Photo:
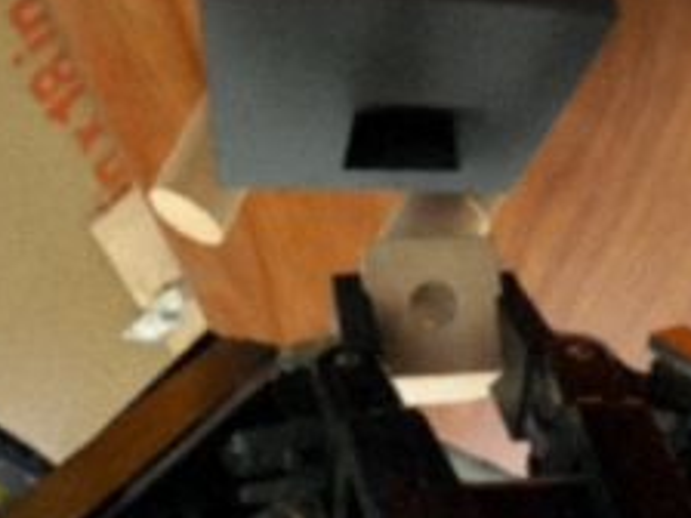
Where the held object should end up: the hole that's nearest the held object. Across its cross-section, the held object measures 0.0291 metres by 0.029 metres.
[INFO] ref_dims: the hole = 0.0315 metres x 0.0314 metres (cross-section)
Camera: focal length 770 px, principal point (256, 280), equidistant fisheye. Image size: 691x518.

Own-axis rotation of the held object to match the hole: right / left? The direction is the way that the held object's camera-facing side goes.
Right
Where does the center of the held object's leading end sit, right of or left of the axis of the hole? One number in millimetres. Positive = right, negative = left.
0.3
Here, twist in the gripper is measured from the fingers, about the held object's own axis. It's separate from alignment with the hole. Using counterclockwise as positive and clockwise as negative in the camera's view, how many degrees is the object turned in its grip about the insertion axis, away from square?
+5°
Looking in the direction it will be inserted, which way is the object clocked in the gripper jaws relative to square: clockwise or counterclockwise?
Counterclockwise
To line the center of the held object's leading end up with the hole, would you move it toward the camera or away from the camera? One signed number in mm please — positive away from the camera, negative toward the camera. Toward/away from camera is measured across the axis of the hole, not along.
-0.5
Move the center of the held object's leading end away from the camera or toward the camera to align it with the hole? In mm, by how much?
Toward, 0.5 mm
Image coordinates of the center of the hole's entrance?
(411, 141)
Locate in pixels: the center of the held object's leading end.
(423, 260)
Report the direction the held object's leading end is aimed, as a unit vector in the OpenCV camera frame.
[0.00, -0.94, 0.35]
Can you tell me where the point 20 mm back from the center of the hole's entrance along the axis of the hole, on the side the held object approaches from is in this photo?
(418, 214)
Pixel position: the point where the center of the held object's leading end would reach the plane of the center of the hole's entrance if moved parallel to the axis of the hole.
(413, 141)
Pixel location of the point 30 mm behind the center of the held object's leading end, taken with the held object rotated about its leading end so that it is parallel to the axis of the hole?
(431, 389)
